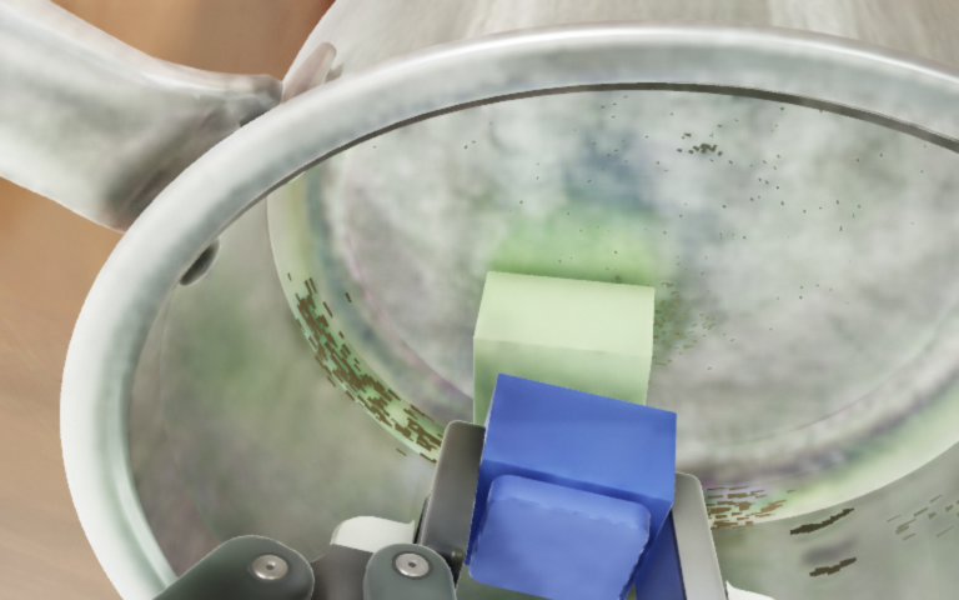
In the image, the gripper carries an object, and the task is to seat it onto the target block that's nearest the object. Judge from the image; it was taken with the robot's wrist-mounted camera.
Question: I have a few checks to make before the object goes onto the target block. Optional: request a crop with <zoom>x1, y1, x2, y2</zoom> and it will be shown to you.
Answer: <zoom>390, 230, 760, 600</zoom>
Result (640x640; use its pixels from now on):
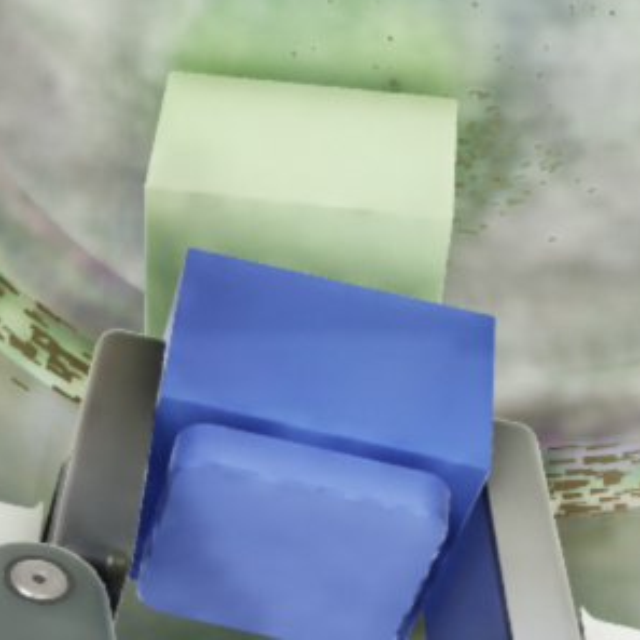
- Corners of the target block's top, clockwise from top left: [143, 184], [455, 216], [424, 428], [141, 396]
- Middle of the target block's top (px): [289, 311]
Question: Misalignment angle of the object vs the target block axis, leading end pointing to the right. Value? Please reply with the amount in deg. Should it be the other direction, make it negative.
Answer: 1
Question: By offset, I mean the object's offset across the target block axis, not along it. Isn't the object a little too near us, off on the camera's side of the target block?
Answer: No
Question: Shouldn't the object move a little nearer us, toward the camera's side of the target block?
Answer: Yes
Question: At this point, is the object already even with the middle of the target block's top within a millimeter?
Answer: No
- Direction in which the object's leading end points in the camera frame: [0.15, -0.69, 0.71]
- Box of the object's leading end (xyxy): [138, 244, 497, 492]
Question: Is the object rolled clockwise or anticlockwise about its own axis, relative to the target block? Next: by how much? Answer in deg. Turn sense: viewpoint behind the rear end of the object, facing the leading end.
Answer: Clockwise, 9°
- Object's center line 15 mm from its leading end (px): [294, 492]
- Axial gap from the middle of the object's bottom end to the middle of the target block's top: 0.65 cm
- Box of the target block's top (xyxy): [141, 184, 455, 428]
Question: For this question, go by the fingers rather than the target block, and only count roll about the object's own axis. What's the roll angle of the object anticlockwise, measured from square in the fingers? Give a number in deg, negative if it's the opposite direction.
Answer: 1
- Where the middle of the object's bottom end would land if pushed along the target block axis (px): [313, 331]
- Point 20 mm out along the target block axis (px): [272, 454]
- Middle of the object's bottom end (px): [308, 375]
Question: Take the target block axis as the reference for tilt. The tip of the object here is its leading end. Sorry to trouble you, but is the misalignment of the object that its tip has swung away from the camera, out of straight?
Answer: No
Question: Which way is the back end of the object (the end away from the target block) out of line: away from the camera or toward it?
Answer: Away from the camera
